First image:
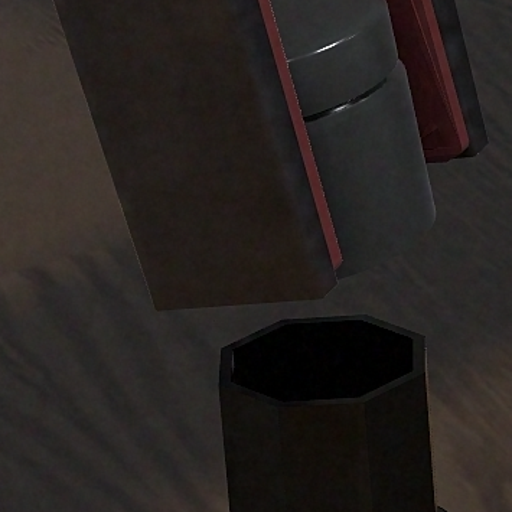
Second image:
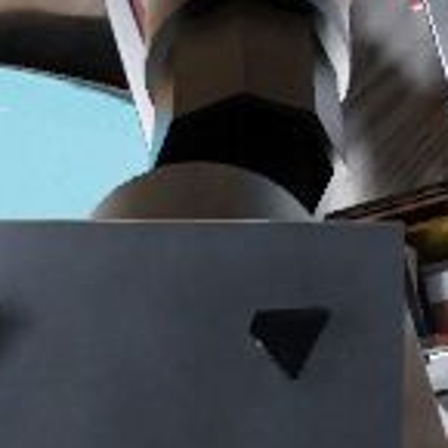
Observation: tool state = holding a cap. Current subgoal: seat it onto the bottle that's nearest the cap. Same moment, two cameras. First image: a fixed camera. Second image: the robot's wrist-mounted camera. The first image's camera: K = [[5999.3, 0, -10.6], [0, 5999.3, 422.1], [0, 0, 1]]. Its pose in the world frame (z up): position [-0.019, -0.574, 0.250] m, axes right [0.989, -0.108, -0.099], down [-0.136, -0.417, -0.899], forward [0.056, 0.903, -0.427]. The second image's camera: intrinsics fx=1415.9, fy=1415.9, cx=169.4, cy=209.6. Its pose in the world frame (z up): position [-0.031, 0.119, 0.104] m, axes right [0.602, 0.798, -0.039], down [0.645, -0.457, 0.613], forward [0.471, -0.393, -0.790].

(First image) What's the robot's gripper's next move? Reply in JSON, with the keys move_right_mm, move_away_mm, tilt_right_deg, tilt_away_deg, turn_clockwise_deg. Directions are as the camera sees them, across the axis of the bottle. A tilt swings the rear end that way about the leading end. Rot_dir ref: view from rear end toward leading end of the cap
{"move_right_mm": 1.1, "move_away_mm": 6.0, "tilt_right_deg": 7, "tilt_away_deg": -3, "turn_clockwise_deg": 0}
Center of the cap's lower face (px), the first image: [302, 239]
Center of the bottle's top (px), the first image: [321, 359]
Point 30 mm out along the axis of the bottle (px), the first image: [302, 123]
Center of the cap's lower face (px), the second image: [200, 275]
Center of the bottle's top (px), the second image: [247, 174]
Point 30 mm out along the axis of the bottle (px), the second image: [248, 330]
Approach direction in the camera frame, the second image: [0.04, -0.61, 0.79]
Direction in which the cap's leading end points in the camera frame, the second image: [0.05, -0.50, 0.87]
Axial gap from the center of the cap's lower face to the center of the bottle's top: 18 mm
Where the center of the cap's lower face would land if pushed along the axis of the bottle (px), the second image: [203, 185]
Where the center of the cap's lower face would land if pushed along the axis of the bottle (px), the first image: [314, 382]

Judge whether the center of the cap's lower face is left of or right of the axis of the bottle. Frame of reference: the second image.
Left

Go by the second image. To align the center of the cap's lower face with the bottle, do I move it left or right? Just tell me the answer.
Right
